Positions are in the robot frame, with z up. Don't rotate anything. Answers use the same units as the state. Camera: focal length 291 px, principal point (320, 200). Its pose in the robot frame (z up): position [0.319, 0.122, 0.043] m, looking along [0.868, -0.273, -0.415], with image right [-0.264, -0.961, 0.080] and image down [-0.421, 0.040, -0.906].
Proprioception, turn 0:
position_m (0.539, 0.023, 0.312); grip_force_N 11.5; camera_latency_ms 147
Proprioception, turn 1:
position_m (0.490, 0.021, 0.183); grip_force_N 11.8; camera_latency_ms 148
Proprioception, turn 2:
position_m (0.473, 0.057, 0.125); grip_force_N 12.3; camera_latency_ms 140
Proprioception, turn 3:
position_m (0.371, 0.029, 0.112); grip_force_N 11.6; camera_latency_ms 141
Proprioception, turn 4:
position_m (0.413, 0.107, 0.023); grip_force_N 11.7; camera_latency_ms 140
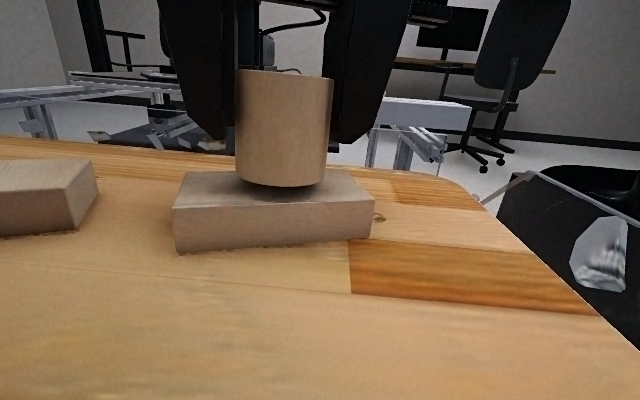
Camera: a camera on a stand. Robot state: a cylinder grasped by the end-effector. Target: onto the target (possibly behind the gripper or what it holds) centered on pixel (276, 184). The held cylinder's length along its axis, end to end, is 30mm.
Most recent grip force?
11.7 N
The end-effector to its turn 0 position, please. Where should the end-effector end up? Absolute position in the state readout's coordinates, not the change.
(0.539, 0.023, 0.312)
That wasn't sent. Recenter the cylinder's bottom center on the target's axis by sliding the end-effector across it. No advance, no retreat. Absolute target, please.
(0.413, 0.109, 0.023)
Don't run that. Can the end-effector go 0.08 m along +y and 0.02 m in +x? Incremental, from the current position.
(0.020, 0.080, 0.000)
